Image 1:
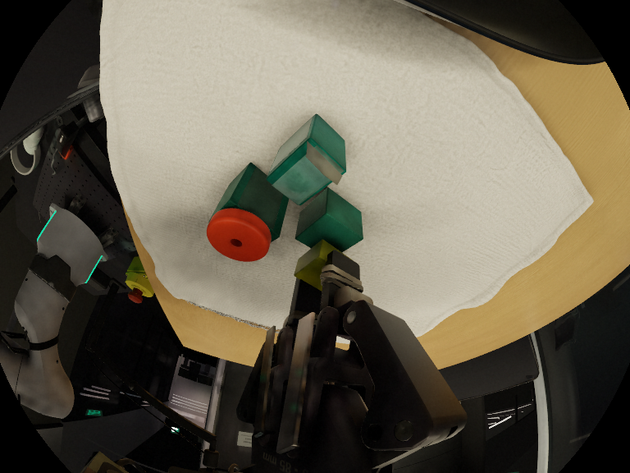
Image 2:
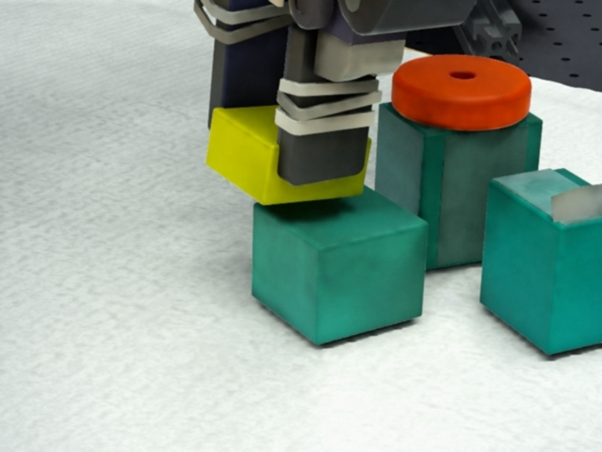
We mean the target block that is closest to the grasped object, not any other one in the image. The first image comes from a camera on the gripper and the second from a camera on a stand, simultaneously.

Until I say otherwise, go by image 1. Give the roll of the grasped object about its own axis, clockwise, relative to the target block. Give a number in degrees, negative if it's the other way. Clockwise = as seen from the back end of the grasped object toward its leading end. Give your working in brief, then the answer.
Across its leading end, its midline runs from (309, 249) to (343, 271)
Matched to the target block, that would run from (310, 248) to (343, 271)
So it's rolled about 2° anticlockwise
Answer: -2

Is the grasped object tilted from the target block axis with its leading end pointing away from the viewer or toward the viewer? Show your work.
Leading end at (327, 260)
10 mm back along its center line: (325, 272)
If it were straight, that would be at (326, 273)
The difference has a component of 1.0 px toward the viewer
At about 0.85 px/mm, that's 1.0 / 0.85 = 1.2 mm
Its back end leans asin(1.2 / 10) = 7° that way, so its leading end points away from the viewer
Answer: Away

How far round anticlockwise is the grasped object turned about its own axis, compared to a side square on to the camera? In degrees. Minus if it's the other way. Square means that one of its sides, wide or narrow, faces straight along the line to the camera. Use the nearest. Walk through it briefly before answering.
Across its leading end, its midline runs from (309, 249) to (343, 271)
Square to the camera, that would run from (305, 257) to (349, 264)
So it's rolled about 34° clockwise
Answer: -34

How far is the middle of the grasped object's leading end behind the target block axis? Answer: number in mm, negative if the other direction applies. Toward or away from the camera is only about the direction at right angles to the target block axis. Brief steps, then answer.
Image 1: leading end at (327, 260), target block at (328, 239)
Image 2: leading end at (283, 180), target block at (340, 212)
Let g be the gap along the axis, d the offset away from image 1's camera, and s the offset to the right in image 1
s ≈ -0.2 mm
In image 1 it looks 14.1 mm out along the axis: 0.76 g + 0.66 d = 14.1
In image 2 it looks -14.2 mm across the axis (right is positive): -0.96 d - 0.27 s = -14.2
Solving: g = 5.7 mm, d = 14.8 mm
Answer: 14.8
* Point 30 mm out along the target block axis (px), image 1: (326, 280)
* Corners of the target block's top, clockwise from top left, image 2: (251, 202), (358, 178), (430, 222), (320, 248)
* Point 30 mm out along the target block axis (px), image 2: (345, 95)
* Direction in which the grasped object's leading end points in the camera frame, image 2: [-0.16, 0.92, 0.37]
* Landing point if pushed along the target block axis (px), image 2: (282, 202)
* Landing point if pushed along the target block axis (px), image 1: (327, 253)

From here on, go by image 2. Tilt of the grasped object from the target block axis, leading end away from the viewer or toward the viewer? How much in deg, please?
2 deg toward

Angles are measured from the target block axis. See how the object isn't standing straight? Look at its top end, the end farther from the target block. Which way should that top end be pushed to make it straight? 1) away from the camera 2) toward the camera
2

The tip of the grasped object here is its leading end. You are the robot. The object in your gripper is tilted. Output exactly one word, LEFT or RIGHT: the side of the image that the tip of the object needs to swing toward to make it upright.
RIGHT

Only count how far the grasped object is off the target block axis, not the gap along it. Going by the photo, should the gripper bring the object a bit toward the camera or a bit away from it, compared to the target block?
A bit toward the camera, 4.5 mm.

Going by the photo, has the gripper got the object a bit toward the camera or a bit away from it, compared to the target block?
A bit away from the camera, 4.5 mm.
